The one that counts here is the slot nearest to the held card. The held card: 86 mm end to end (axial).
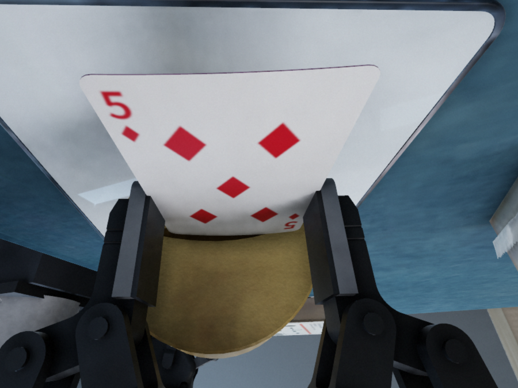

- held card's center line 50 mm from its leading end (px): (233, 173)
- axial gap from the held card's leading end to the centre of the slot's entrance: 7.8 mm
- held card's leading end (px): (234, 233)
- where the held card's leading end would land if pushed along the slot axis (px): (234, 240)
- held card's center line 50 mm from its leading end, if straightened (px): (238, 164)
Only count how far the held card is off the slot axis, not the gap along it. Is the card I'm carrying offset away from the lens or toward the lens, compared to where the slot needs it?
It's offset toward the lens.
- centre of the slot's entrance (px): (215, 234)
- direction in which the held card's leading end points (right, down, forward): [0.01, 0.49, 0.87]
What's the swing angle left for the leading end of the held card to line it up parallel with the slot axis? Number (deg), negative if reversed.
2
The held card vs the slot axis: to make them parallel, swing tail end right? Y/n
yes
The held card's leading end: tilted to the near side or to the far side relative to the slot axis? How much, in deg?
far side, 3°
